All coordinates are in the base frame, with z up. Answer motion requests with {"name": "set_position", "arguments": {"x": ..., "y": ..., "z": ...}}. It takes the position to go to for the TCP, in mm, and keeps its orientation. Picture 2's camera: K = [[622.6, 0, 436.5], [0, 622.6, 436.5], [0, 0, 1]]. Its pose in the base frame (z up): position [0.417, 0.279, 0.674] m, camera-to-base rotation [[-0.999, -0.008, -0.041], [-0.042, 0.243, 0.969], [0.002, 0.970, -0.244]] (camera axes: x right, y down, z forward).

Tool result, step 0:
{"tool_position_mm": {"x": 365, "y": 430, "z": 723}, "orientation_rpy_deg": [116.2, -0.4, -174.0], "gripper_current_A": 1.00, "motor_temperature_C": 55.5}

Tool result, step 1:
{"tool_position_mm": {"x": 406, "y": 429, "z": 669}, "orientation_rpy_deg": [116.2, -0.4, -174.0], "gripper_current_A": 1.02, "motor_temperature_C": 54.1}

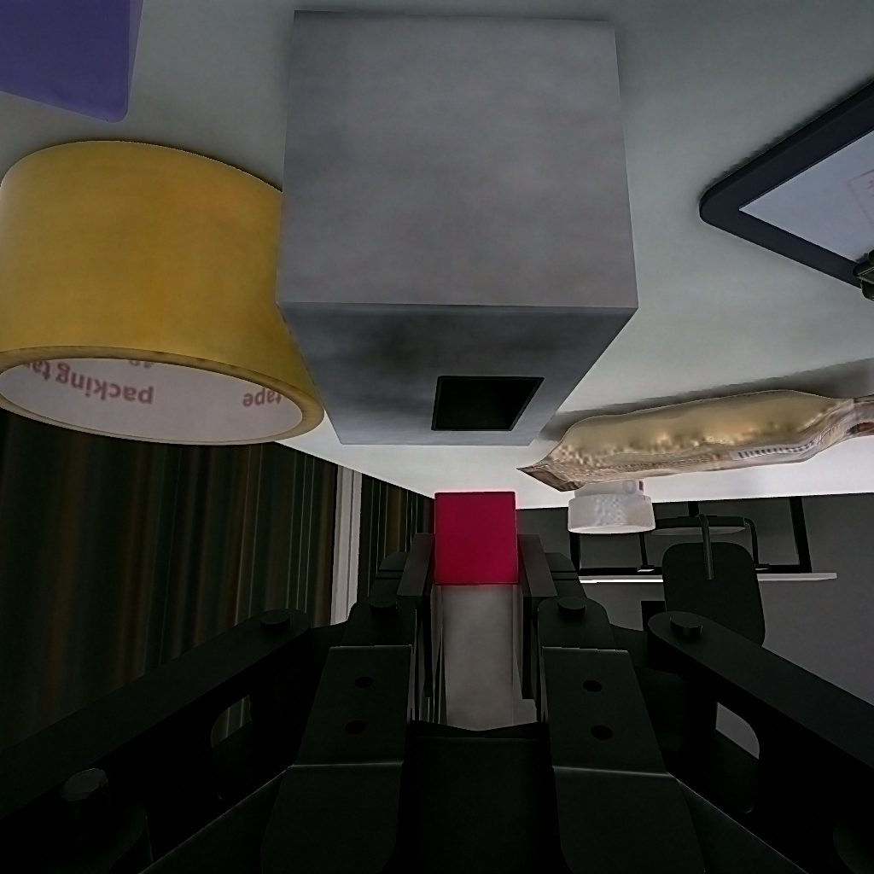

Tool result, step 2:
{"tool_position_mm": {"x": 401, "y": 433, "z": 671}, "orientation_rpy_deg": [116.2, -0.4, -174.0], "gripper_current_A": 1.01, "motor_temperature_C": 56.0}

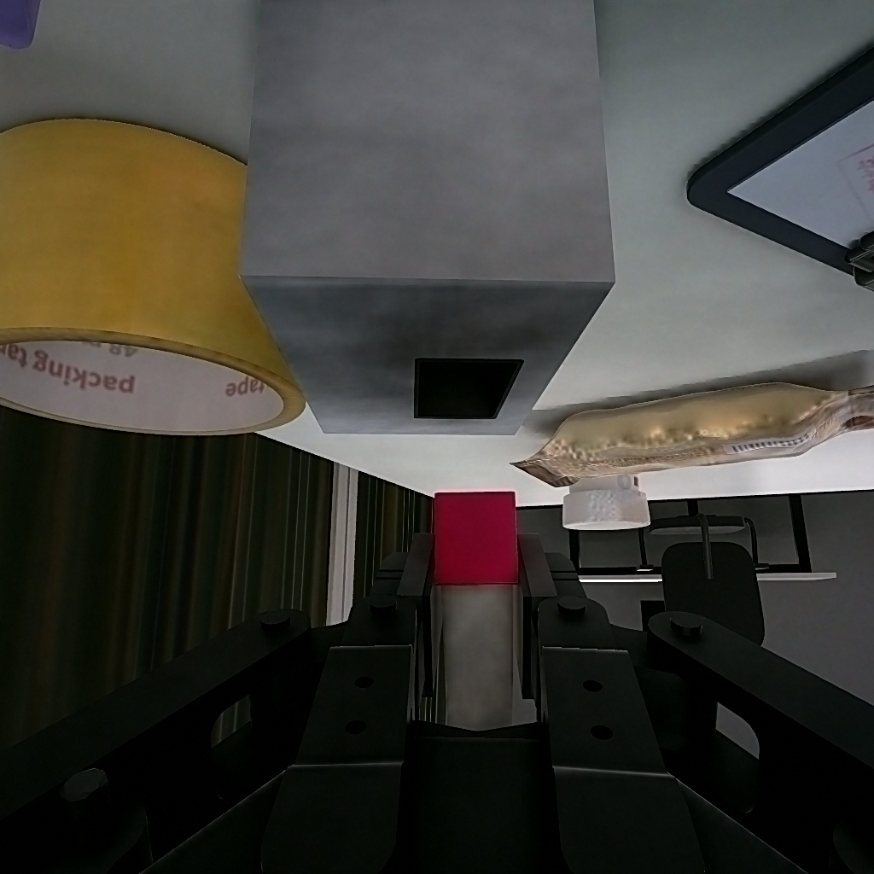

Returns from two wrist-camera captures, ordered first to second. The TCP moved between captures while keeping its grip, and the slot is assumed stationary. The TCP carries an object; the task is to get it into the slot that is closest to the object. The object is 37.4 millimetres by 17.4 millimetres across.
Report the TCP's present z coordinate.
671 mm
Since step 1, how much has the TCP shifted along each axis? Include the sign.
{"x": -5, "y": 4, "z": 2}
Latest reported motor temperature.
56.0 C
